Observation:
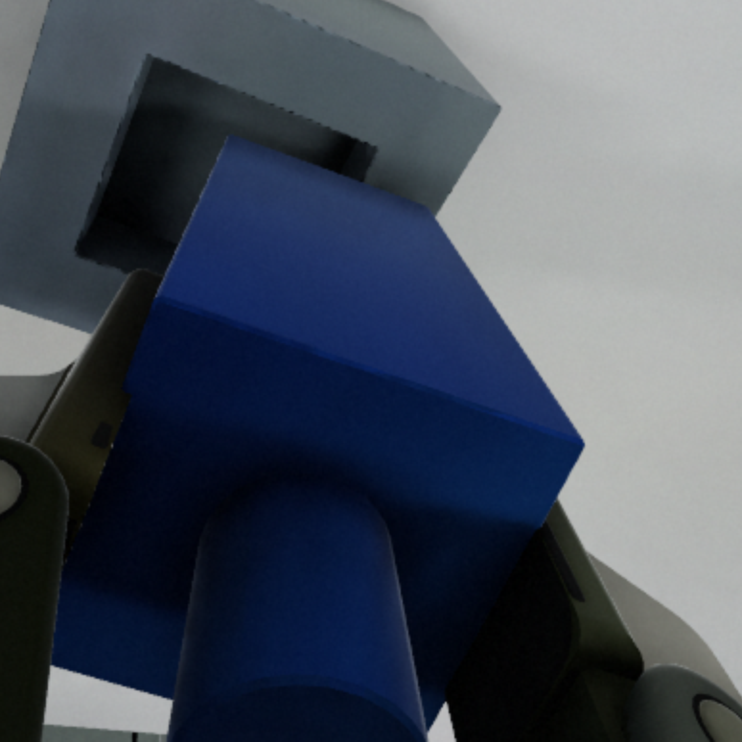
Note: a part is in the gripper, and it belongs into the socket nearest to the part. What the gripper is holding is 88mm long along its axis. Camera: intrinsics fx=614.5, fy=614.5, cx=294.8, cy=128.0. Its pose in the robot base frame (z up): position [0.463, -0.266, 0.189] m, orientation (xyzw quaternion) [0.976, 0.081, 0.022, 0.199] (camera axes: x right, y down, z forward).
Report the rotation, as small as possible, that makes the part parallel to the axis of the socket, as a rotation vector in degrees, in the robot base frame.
[11, 2, 0]
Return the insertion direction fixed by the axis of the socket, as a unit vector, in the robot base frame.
[0.00, 0.00, -1.00]
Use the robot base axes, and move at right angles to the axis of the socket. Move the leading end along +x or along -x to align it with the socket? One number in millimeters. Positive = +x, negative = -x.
-17
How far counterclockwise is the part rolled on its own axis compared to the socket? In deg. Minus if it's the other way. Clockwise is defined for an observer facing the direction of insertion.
+3
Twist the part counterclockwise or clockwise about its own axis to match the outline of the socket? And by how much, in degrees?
clockwise, 3°
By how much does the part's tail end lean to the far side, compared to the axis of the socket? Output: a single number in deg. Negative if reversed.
-11
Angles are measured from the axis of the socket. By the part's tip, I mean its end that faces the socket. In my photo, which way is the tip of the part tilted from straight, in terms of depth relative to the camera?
Away from the camera
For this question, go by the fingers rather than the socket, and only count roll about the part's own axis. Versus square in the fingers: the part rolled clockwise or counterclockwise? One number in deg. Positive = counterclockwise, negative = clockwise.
+1
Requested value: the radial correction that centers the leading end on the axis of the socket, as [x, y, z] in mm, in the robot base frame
[-16.8, 7.8, 0.0]
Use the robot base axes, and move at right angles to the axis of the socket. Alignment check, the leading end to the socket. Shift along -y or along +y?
+y
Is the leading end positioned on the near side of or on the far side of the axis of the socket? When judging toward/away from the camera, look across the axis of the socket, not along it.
far side
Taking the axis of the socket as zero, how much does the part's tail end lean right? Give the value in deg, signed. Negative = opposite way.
-1
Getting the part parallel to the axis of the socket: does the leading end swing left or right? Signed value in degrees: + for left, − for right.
+1
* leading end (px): [292, 264]
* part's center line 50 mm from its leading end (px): [293, 424]
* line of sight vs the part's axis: 24°
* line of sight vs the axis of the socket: 31°
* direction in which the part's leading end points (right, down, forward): [-0.01, -0.21, 0.98]
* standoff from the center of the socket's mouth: 7 mm
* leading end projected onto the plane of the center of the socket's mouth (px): [291, 244]
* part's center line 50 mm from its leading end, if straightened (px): [294, 481]
